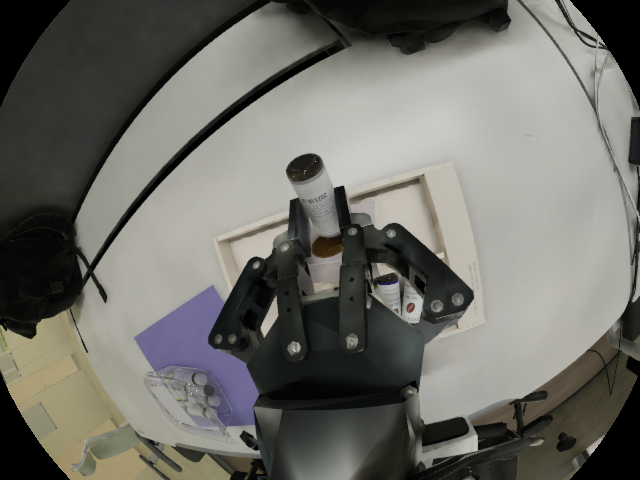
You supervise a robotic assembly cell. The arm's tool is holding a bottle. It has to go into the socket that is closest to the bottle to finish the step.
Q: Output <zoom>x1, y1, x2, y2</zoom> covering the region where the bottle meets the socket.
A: <zoom>200, 100, 400, 300</zoom>
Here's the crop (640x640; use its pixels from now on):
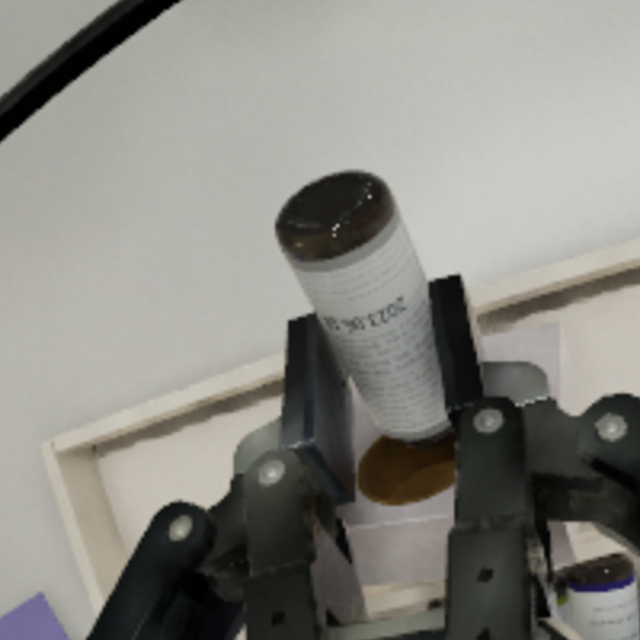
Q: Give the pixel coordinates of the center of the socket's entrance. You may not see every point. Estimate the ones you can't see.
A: (416, 457)
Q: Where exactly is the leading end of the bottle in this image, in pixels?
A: (430, 423)
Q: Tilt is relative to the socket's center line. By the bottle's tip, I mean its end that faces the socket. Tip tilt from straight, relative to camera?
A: 13° away from the camera.
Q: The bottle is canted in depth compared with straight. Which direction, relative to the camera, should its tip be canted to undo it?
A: Toward the camera
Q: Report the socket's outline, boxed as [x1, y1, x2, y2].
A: [362, 418, 472, 500]
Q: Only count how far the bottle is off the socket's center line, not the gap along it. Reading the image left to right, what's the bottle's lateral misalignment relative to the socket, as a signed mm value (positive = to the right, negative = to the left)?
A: +7 mm
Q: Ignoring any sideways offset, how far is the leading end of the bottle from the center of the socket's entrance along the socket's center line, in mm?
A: 6 mm
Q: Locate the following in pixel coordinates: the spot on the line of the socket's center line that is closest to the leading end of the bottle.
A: (408, 441)
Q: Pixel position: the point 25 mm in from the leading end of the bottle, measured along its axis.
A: (399, 356)
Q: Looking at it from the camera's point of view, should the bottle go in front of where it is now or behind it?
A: front
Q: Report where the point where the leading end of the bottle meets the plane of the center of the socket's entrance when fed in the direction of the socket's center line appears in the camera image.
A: (438, 440)
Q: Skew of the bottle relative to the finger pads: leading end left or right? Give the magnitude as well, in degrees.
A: 0°
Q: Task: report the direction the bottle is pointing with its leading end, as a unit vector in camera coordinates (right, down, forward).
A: [0.32, 0.57, 0.75]
